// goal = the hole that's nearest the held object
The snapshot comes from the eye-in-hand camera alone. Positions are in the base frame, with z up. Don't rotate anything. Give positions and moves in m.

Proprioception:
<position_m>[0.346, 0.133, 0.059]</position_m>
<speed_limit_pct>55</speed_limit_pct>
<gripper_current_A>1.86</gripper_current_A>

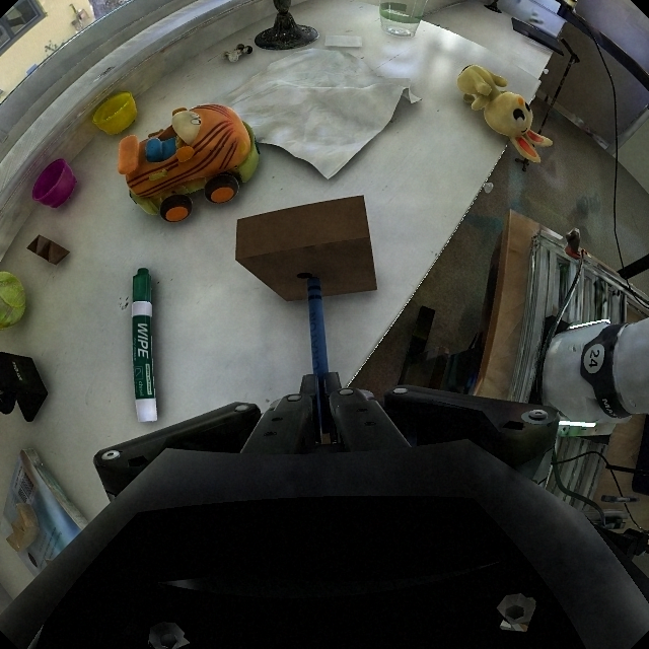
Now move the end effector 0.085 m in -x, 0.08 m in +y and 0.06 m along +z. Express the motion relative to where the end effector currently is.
[-0.085, 0.080, 0.060]
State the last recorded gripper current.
1.86 A
